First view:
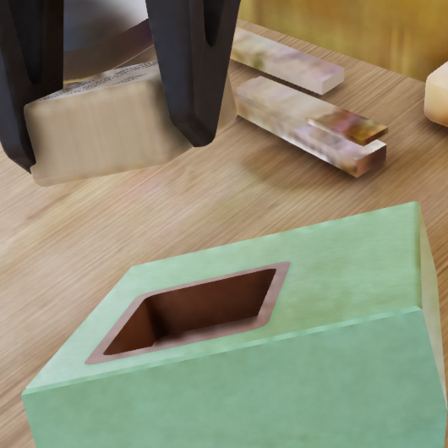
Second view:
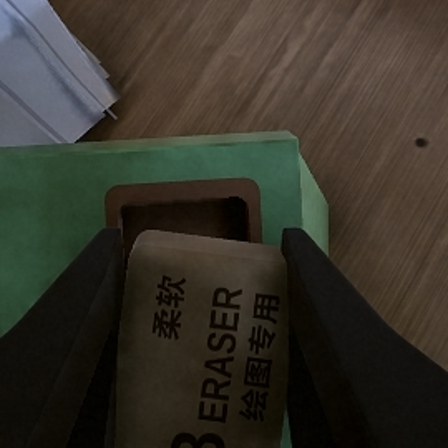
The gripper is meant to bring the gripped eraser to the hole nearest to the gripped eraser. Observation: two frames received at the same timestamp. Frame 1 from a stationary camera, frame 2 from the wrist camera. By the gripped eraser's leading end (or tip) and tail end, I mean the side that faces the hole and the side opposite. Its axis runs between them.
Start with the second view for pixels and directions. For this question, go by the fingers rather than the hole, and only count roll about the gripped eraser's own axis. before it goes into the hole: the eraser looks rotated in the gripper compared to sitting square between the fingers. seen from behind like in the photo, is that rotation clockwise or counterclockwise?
clockwise
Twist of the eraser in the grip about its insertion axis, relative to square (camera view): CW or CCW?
CW
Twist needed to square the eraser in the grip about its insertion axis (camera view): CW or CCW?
CCW
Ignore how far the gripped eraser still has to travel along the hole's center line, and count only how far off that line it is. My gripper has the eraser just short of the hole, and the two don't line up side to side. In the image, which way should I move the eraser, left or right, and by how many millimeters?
Left, 1.7 mm
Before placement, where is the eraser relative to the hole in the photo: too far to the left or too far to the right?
It's too far to the right.
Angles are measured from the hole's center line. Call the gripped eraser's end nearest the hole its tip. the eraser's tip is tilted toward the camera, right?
no
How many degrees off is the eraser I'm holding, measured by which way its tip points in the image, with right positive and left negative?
2°
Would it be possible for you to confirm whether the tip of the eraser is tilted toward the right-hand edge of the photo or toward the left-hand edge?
It is tilted toward the right-hand edge.
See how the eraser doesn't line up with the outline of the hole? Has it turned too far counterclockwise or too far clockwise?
clockwise
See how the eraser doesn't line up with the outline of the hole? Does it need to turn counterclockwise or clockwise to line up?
counterclockwise
